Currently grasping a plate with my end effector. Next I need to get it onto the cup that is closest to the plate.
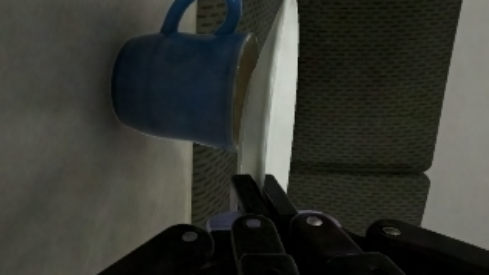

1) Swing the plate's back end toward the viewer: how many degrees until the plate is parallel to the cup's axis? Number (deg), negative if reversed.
1
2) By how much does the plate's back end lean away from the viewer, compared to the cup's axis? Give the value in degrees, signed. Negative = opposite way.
1
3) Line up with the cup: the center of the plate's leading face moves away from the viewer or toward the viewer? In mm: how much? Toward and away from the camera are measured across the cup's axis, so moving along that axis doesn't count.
Hard to tell from this view: probably between 5.0 mm toward and 13.0 mm away. A closer look or another angle would help.
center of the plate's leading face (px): x=250, y=135
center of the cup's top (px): x=247, y=92
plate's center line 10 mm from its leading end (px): x=271, y=138
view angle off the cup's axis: 80°
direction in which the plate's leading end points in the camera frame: [-0.93, -0.08, 0.35]
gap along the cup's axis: 4.9 mm
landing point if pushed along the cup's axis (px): x=241, y=134
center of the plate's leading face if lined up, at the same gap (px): x=256, y=93
